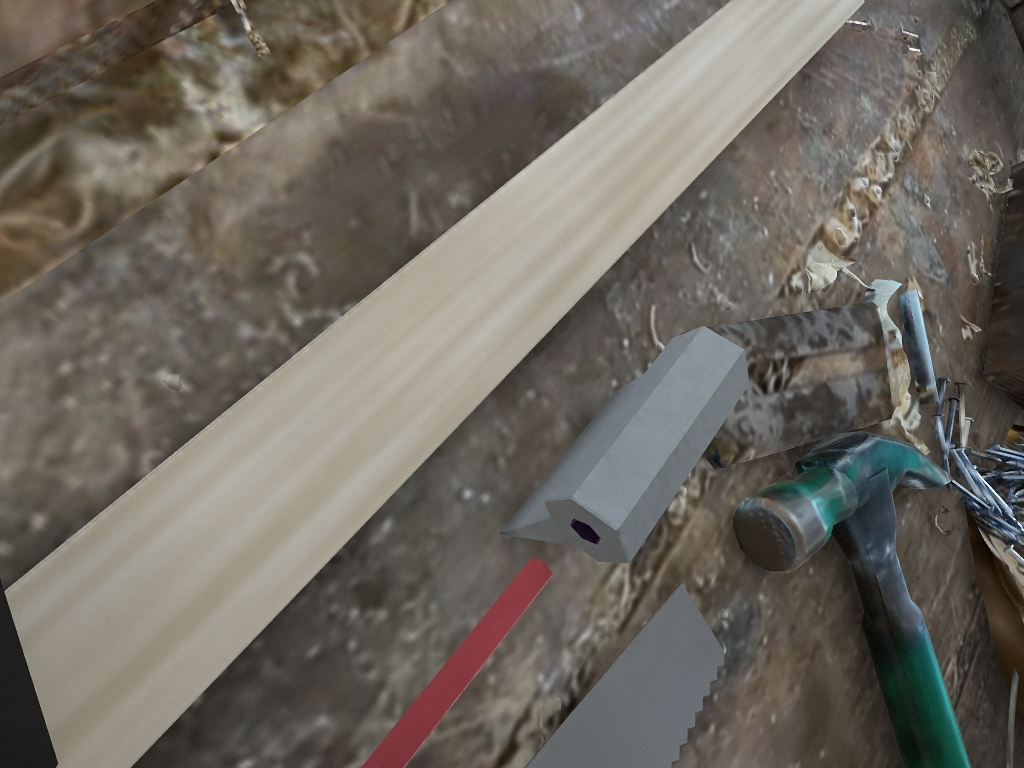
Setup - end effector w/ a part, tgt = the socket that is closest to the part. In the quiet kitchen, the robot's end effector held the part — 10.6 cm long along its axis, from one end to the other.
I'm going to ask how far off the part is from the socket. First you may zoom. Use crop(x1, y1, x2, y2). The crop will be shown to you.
crop(420, 450, 680, 710)
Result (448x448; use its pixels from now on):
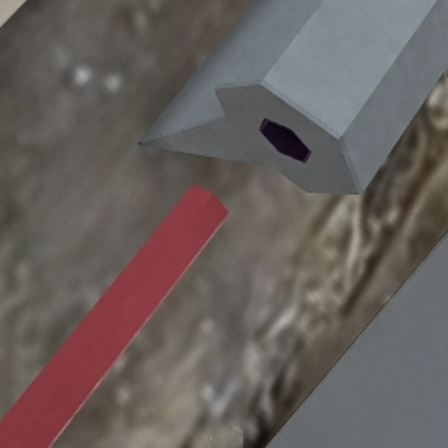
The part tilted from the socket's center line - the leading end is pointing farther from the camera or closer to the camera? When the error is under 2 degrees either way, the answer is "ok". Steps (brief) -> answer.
If it were straight, the part would be seen about 71° from end-on
It's seen about 63° from end-on
Its tail end leans 71 - 63 = 8° closer to the camera, so its leading end points farther from the camera
Answer: farther
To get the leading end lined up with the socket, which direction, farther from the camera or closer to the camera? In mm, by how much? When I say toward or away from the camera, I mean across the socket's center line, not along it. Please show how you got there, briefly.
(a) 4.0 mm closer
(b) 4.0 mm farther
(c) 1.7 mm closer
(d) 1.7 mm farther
Leading end at (208, 203), socket at (284, 140)
Gap along the axis ≈ 11.5 mm
Pushed straight in, it lands at (262, 130)
Its miss has a component of 5.5 px farther from the camera
Scale that way ≈ 3.26 px/mm
Offset = 5.5 / 3.26 = 1.7 mm
Answer: c
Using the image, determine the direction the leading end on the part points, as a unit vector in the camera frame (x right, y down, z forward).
[0.59, -0.55, 0.59]
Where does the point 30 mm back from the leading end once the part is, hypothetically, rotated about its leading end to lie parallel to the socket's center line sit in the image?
(41, 426)
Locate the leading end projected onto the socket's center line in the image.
(230, 215)
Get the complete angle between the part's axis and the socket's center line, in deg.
8 degrees
